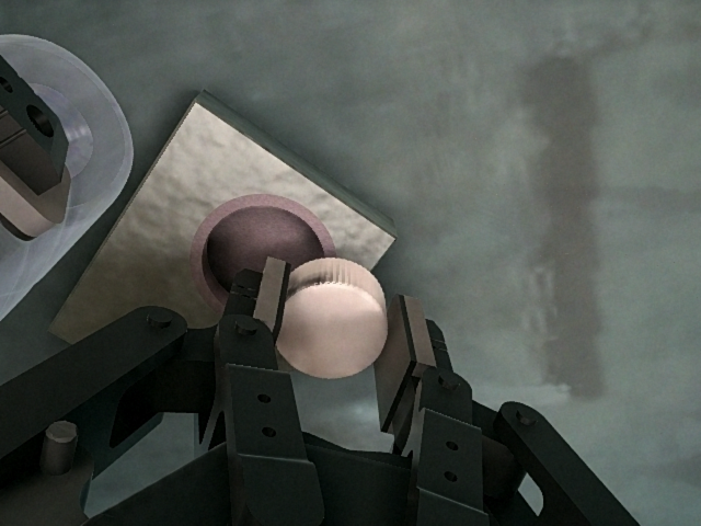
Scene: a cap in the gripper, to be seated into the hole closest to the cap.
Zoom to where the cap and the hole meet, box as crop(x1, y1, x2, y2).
crop(170, 120, 550, 500)
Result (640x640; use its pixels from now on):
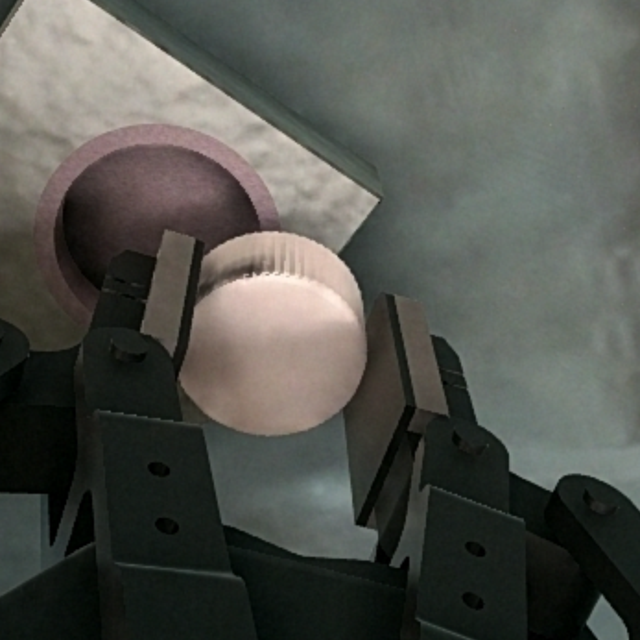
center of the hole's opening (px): [158, 243]
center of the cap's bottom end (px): [271, 309]
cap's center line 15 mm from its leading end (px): [270, 356]
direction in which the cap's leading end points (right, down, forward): [-0.01, -0.46, 0.89]
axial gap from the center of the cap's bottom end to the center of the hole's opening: 5 mm
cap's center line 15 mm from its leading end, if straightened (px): [271, 348]
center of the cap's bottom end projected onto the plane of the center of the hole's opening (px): [271, 297]
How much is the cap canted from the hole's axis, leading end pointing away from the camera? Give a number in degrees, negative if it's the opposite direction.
-5
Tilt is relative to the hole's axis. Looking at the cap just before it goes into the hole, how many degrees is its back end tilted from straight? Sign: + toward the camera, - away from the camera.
-5°
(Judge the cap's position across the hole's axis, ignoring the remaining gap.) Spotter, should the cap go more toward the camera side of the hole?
Yes
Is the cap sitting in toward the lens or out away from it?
out
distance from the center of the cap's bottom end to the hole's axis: 22 mm
